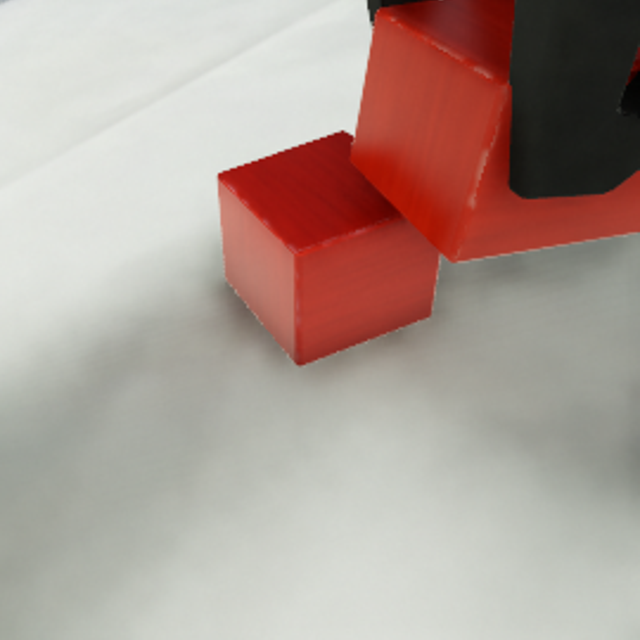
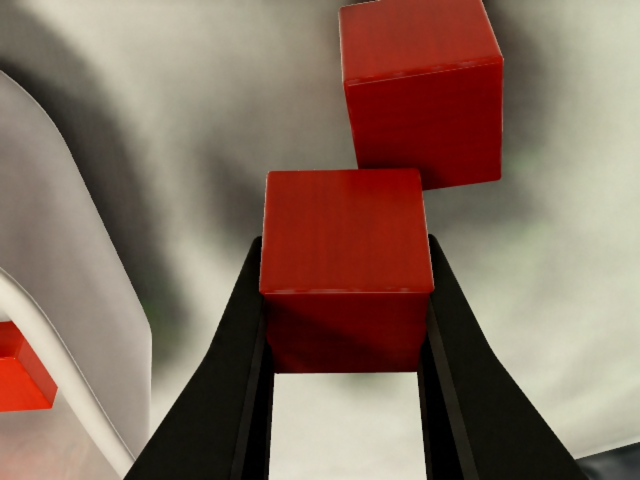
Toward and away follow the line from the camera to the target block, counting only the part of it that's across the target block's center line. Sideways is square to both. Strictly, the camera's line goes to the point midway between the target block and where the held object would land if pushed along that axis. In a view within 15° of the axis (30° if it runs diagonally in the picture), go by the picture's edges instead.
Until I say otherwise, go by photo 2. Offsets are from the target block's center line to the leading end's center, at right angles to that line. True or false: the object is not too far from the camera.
False
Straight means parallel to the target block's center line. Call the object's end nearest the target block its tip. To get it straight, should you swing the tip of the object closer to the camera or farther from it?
farther
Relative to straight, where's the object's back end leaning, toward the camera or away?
It's leaning away from the camera.
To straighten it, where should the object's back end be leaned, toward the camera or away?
It should be leaned toward the camera.
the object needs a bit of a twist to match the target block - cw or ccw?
ccw
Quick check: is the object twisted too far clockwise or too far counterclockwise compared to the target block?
clockwise
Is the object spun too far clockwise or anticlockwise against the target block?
clockwise
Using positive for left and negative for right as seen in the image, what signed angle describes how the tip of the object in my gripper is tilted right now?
-2°
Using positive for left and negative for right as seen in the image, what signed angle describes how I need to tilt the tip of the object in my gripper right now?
2°
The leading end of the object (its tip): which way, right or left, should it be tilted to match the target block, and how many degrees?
Left, 2°
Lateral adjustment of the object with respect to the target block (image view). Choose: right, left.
Right
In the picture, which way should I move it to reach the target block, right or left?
right
